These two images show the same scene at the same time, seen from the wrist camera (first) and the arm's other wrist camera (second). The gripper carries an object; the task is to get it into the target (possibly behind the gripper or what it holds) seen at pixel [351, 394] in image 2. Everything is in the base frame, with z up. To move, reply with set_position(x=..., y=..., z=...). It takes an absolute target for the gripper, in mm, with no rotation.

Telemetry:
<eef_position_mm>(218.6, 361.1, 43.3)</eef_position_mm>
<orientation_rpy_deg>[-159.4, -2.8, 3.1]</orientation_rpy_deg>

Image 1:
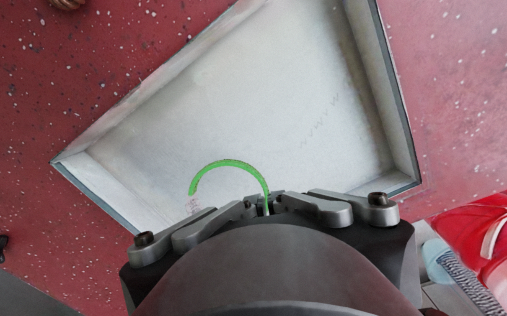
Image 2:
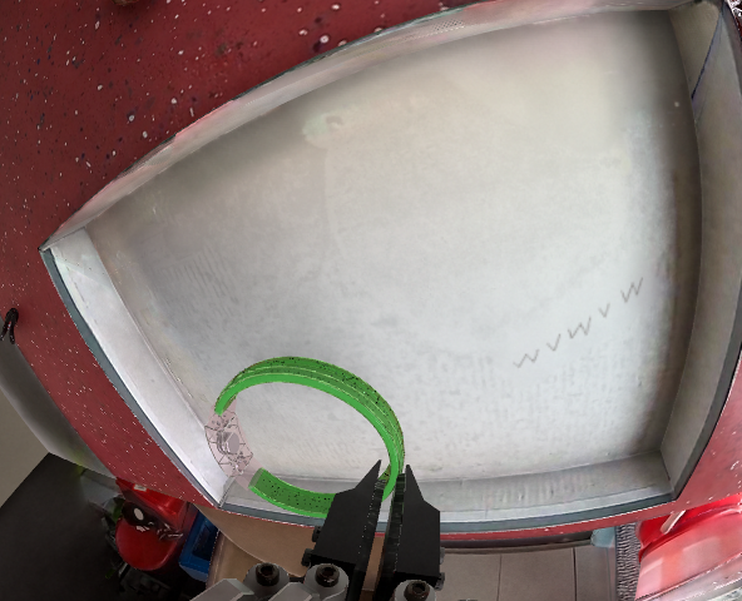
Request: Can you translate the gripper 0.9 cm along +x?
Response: set_position(x=227.6, y=361.1, z=43.3)
